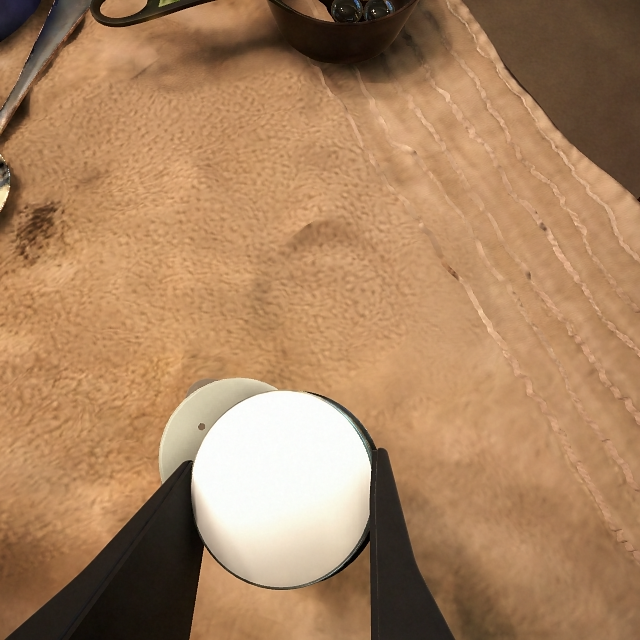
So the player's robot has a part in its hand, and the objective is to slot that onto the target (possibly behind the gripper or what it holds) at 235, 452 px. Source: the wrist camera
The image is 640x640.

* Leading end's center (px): (290, 484)
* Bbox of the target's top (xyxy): [158, 377, 312, 534]
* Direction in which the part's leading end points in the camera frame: [0.18, 0.26, 0.95]
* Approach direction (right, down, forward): [-0.06, 0.29, 0.96]
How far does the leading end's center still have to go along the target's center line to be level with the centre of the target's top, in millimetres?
Can't tell exactly from nearly end-on: probably 0 to 14 mm. A look from the side would settle it.
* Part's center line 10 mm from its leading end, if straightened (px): (290, 483)
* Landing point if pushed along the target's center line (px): (290, 484)
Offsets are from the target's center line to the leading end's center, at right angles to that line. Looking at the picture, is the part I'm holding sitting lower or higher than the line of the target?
lower
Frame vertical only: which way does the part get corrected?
Toward the top
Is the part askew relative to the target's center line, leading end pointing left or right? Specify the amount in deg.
13 degrees right
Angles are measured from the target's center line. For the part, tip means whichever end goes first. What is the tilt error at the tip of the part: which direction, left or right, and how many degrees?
Right, 13°
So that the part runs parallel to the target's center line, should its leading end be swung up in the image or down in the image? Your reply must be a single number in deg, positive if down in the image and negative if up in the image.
2
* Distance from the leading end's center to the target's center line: 15.8 mm
